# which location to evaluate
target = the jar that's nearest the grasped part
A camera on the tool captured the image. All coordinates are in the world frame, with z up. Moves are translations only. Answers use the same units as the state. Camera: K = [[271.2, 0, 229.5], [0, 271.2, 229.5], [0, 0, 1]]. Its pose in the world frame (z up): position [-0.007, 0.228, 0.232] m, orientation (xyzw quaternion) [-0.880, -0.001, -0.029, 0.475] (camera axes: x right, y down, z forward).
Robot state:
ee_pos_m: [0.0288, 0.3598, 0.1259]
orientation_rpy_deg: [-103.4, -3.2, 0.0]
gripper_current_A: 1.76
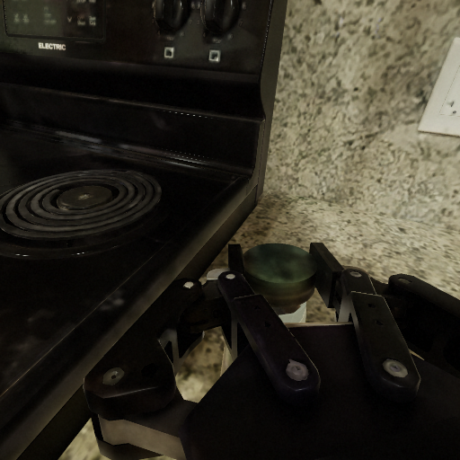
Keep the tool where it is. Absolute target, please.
[0.0288, 0.3598, 0.1259]
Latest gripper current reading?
1.76 A
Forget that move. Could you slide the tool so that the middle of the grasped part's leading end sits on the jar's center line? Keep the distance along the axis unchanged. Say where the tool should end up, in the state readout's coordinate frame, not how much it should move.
[0.0280, 0.3578, 0.1259]
